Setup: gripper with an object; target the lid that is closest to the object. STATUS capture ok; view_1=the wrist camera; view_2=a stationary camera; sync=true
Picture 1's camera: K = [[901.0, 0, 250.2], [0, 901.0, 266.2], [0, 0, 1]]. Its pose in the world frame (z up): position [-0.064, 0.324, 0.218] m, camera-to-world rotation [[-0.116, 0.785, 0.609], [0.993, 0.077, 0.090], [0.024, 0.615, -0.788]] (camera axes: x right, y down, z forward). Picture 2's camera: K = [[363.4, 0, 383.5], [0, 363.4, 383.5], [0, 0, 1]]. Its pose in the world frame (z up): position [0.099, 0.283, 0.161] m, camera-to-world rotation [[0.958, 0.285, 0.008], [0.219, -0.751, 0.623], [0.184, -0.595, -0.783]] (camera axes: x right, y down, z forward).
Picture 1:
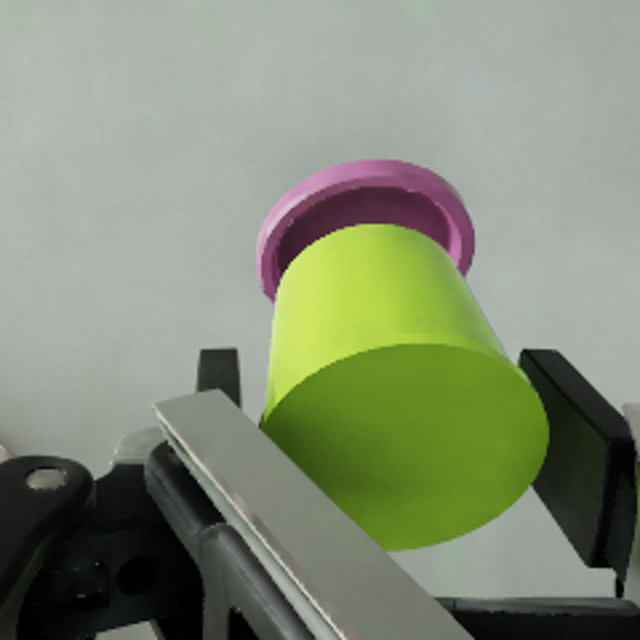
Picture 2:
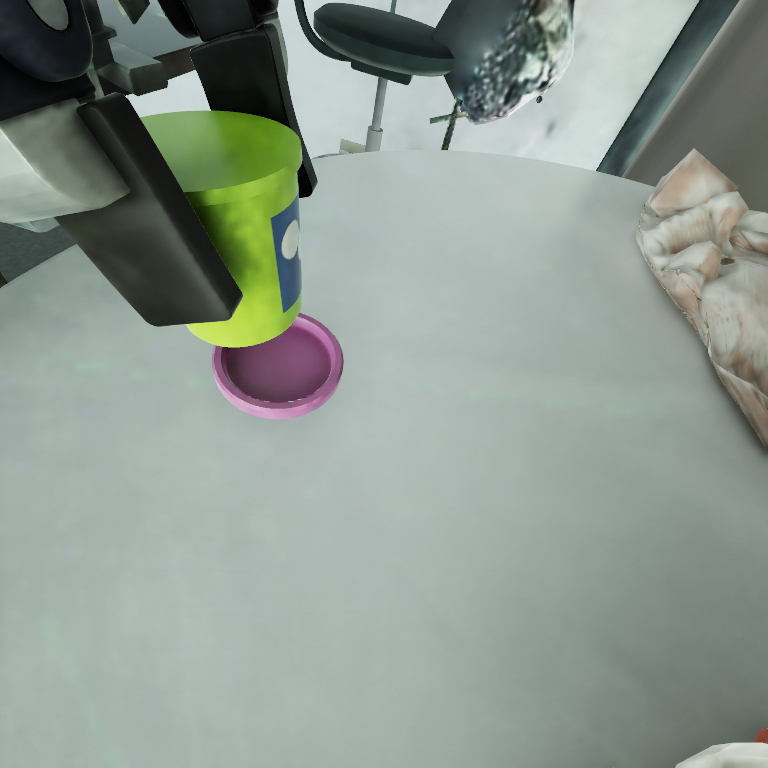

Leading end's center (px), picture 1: [367, 297]
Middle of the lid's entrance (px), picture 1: [365, 260]
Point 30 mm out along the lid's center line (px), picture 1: [383, 349]
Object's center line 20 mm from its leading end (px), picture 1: [384, 355]
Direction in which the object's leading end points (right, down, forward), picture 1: [-0.04, -0.51, 0.86]
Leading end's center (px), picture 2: [245, 307]
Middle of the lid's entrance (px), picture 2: [279, 354]
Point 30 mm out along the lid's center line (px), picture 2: [275, 291]
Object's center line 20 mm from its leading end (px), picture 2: [229, 249]
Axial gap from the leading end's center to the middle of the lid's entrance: 24 mm
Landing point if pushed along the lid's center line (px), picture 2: [253, 355]
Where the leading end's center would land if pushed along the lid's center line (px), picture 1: [354, 229]
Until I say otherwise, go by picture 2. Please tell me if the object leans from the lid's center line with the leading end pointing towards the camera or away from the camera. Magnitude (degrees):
4° towards
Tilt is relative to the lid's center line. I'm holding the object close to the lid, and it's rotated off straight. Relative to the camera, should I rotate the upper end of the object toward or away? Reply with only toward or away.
toward
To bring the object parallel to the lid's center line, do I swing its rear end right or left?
Right
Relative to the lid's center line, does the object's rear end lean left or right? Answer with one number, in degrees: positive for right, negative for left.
-6
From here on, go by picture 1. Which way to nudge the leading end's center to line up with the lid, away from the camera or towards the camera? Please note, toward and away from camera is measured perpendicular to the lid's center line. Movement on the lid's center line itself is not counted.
Away
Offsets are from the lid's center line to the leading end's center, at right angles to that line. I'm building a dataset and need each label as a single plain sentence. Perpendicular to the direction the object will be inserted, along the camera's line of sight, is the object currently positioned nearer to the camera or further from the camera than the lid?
It is positioned nearer to the camera.
